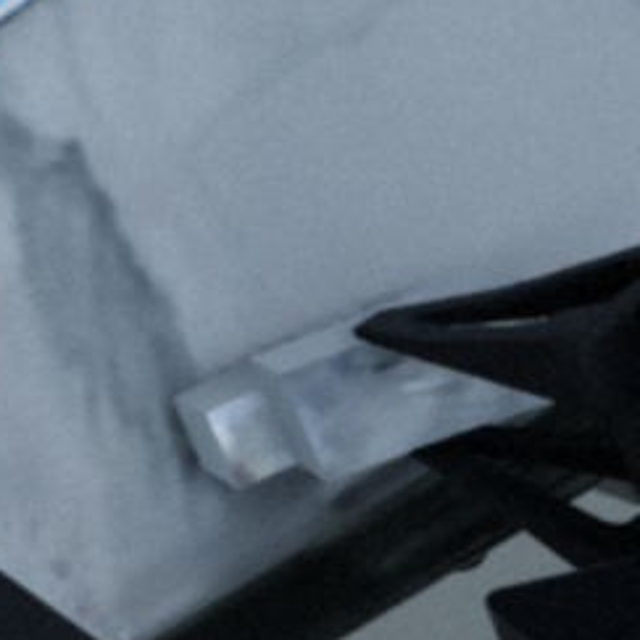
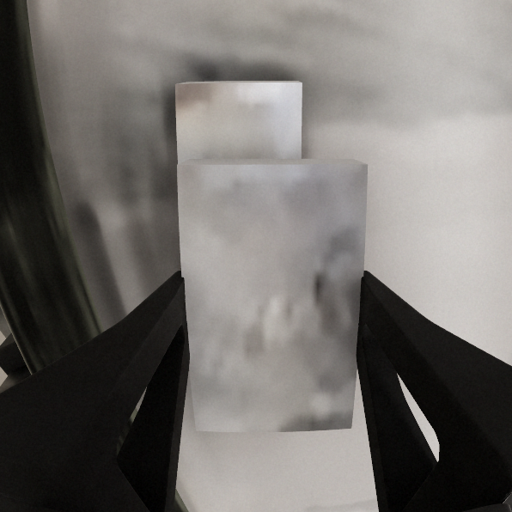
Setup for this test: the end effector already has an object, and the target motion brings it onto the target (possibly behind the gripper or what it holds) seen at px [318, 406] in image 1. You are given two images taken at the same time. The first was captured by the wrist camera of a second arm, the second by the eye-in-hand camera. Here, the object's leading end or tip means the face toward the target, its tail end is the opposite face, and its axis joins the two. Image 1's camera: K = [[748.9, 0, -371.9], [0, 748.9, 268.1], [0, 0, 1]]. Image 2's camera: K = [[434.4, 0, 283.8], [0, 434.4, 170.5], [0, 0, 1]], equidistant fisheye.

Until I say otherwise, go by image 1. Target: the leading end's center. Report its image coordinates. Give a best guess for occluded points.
[380, 368]
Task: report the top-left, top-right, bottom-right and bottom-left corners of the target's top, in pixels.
[204, 412], [401, 319], [434, 400], [239, 490]
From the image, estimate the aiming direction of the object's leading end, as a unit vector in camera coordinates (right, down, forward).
[0.13, -0.20, 0.97]
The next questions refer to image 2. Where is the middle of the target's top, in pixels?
[240, 218]
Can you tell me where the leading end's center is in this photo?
[272, 291]
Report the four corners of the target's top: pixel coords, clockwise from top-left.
[173, 82], [303, 81], [299, 330], [190, 330]
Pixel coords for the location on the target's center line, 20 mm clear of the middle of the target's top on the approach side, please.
[235, 246]
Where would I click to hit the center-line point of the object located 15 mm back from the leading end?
[272, 313]
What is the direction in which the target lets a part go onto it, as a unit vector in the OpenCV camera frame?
[-0.04, -0.23, 0.97]
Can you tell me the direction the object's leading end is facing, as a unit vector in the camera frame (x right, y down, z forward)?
[-0.04, -0.11, 0.99]
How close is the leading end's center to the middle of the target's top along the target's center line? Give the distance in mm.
7.7 mm
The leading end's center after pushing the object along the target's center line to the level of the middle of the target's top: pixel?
[271, 279]
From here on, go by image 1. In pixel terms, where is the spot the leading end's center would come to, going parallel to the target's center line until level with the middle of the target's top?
[360, 362]
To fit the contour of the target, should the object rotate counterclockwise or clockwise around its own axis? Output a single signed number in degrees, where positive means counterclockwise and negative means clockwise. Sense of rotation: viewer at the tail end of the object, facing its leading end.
0
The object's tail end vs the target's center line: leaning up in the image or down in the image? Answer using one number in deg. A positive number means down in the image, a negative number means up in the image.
5
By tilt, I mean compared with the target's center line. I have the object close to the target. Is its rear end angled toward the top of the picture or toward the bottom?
Bottom
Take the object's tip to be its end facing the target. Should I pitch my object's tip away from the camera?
No.
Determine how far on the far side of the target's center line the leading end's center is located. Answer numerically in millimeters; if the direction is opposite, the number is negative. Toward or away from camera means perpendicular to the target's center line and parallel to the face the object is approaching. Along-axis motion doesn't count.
7.3
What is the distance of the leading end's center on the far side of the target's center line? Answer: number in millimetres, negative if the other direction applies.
7.3
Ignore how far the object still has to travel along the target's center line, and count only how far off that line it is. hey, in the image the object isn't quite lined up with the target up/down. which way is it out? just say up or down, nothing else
up
